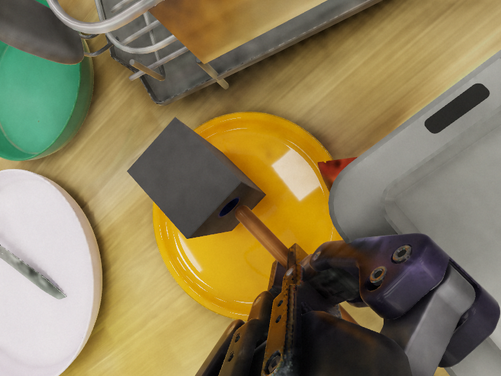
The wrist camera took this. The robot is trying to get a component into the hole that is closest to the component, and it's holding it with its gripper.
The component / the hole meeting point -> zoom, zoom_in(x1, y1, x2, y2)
zoom_in(200, 170, 300, 270)
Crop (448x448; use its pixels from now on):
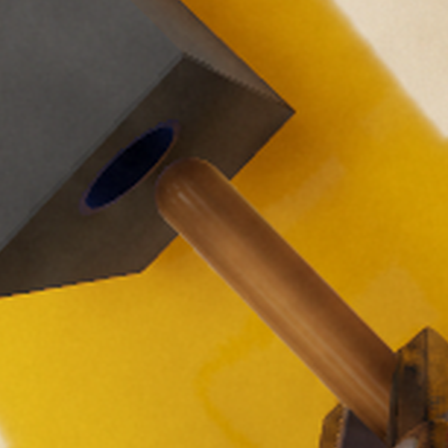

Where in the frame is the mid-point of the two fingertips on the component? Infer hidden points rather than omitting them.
(427, 416)

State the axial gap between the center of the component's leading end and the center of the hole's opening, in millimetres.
2.4 mm

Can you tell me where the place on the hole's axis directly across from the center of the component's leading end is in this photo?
(142, 179)

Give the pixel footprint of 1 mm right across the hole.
7.2

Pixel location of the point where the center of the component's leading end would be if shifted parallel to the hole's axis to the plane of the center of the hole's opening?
(154, 156)

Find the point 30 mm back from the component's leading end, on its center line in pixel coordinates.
(312, 319)

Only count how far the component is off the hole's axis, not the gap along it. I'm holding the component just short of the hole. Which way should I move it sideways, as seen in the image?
Left.

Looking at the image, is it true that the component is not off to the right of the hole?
No

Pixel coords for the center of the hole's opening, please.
(131, 167)

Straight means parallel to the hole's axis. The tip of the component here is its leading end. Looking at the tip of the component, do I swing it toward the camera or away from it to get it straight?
Away

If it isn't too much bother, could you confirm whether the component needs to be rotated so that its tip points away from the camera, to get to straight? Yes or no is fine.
Yes

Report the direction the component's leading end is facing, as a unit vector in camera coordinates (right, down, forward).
[-0.70, -0.71, 0.10]

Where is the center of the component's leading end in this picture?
(165, 167)
